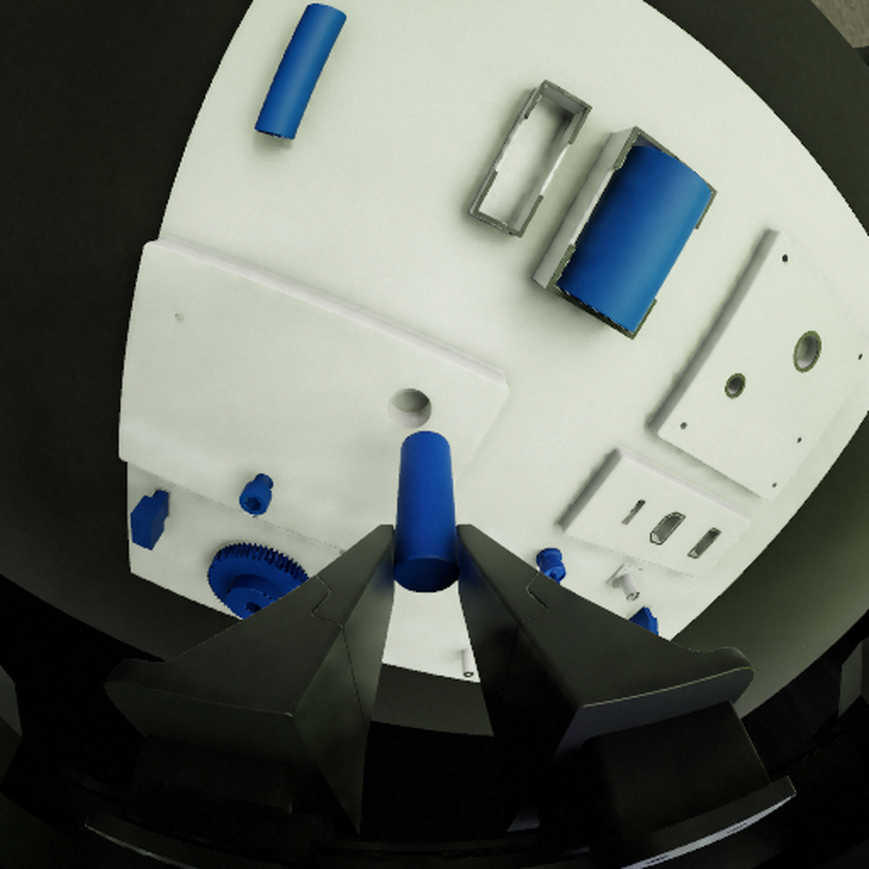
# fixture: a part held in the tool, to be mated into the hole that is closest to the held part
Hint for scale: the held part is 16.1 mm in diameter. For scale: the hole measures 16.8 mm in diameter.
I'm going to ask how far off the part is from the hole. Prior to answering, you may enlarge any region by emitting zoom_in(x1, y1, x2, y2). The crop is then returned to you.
zoom_in(300, 330, 590, 620)
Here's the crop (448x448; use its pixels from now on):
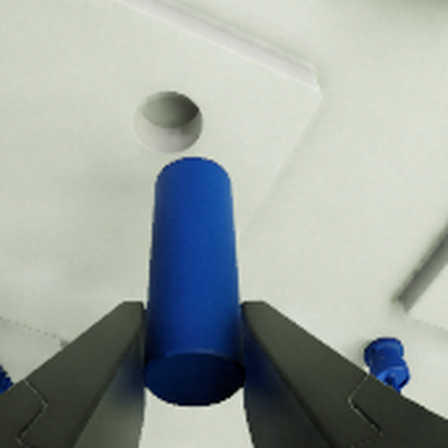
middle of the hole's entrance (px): [167, 123]
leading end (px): [193, 186]
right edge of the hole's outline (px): [202, 124]
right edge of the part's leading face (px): [231, 187]
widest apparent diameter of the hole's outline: 70 px
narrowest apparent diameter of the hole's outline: 62 px
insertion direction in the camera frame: [-0.02, -0.50, 0.87]
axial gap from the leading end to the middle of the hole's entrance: 26 mm
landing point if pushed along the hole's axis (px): [193, 129]

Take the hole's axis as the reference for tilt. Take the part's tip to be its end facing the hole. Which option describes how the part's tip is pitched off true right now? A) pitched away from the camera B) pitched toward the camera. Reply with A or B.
B

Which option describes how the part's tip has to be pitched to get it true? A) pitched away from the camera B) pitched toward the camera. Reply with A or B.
A

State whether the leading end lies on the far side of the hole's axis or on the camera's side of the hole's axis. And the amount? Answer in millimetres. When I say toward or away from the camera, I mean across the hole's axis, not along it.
1 mm to the far side
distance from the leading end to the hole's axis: 6 mm
